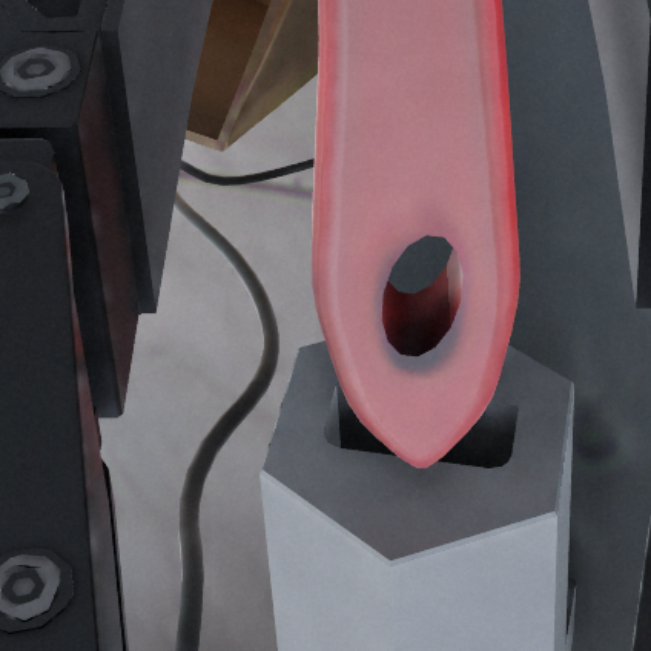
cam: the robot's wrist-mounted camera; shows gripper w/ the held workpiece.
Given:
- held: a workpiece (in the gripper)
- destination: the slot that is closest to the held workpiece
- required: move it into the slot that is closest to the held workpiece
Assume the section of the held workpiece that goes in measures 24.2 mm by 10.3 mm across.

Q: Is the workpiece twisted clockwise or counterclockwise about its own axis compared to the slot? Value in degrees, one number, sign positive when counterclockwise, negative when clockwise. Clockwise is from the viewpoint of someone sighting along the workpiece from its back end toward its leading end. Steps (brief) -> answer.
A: Across its leading end, its midline runs from [399, 444] to [441, 443]
Matched to the slot, that would run from [400, 441] to [440, 446]
So it's rolled about 11° counterclockwise
=> 11
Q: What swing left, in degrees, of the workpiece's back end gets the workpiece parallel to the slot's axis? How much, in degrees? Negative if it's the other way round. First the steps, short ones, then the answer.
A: Leading end at [420, 443]
50 mm back along its center line: [411, 132]
If it were straight, that would be at [410, 134]
The difference has a component of 0.9 px right
At about 8.98 px/mm, that's 0.9 / 8.98 = 0.1 mm
Its back end leans asin(0.1 / 50) = 0° that way
=> 0
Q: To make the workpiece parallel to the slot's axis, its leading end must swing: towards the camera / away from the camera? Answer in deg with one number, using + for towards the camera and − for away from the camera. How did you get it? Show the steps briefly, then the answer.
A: Leading end at [420, 443]
50 mm back along its center line: [411, 132]
If it were straight, that would be at [410, 134]
The difference has a component of 1.5 px away from the camera
At about 5.69 px/mm, that's 1.5 / 5.69 = 0.3 mm
Its back end leans asin(0.3 / 50) = 0° that way
=> 0
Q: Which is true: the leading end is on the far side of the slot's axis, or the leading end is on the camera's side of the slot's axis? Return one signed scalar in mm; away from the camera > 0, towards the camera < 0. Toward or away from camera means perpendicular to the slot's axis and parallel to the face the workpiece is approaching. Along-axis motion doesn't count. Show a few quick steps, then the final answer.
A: Leading end at [420, 443], slot at [420, 424]
Gap along the axis ≈ 9.5 mm
Pushed straight in, it lands at [422, 494]
Its miss has a component of 69.7 px towards the camera
Scale that way ≈ 6.0 px/mm
Offset = 69.7 / 6.0 = 11.6 mm
=> -11.6
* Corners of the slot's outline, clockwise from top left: [337, 380], [519, 404], [508, 471], [319, 445]
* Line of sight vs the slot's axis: 42 deg
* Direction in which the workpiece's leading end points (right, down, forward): [0.05, 0.85, 0.52]
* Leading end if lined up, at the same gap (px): [418, 374]
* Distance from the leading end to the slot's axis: 11.6 mm
